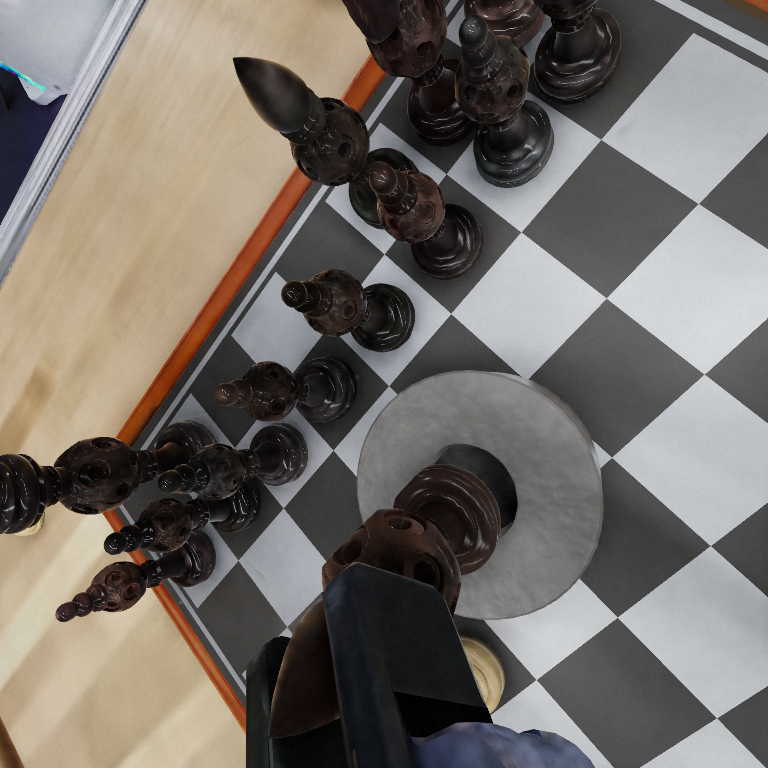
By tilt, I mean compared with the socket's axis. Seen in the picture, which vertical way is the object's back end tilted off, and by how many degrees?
Down, 2°
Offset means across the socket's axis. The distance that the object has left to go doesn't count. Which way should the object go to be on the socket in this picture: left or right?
right
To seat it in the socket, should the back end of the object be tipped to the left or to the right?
left
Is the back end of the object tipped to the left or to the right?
right
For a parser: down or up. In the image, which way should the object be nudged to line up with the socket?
up
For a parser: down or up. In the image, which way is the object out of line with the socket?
down
